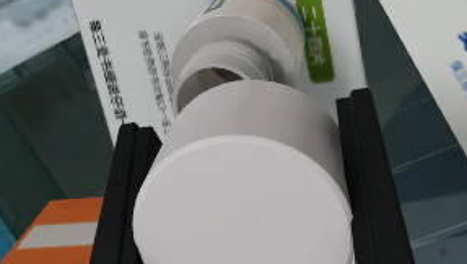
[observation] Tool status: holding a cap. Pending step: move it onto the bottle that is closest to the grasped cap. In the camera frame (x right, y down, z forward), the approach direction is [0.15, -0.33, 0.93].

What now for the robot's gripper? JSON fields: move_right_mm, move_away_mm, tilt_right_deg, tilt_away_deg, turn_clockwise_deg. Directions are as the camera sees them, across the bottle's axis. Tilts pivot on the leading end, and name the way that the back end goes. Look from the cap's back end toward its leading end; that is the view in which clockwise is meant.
{"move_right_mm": -14.3, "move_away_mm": 10.9, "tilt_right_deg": -3, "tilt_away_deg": 1, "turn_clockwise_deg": 0}
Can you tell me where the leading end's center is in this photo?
[255, 165]
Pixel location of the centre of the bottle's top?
[216, 106]
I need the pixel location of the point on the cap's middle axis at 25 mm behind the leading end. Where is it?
[242, 233]
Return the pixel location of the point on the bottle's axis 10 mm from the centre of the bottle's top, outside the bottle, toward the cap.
[209, 121]
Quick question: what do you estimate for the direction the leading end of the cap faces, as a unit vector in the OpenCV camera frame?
[0.10, -0.32, 0.94]
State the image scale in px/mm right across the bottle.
3.6
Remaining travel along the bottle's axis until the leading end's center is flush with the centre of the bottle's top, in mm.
40.9 mm
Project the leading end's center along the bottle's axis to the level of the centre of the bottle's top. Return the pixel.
[277, 92]
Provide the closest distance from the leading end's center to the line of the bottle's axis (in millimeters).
18.0 mm
